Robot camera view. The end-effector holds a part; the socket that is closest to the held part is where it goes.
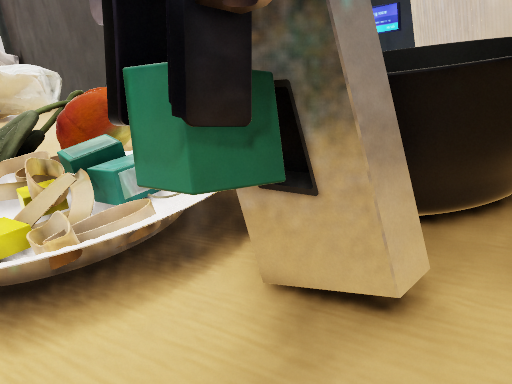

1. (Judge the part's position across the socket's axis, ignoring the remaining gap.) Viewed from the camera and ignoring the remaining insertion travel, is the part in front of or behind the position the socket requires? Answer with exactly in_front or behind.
in_front
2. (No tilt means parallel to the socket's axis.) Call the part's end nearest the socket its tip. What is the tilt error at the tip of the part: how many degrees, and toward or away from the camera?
6.7° away from the camera
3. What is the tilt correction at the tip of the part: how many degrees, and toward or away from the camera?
6.7° toward the camera
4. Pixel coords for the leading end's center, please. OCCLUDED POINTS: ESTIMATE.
(251, 126)
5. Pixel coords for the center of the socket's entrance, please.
(272, 137)
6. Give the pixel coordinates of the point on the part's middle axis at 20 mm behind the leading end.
(201, 125)
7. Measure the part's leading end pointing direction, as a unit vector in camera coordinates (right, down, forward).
[0.65, -0.09, 0.76]
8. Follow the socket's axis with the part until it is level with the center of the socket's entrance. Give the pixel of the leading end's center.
(274, 119)
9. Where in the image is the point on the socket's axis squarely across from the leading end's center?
(249, 146)
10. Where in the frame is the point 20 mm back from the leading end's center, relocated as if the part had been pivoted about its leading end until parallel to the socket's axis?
(199, 142)
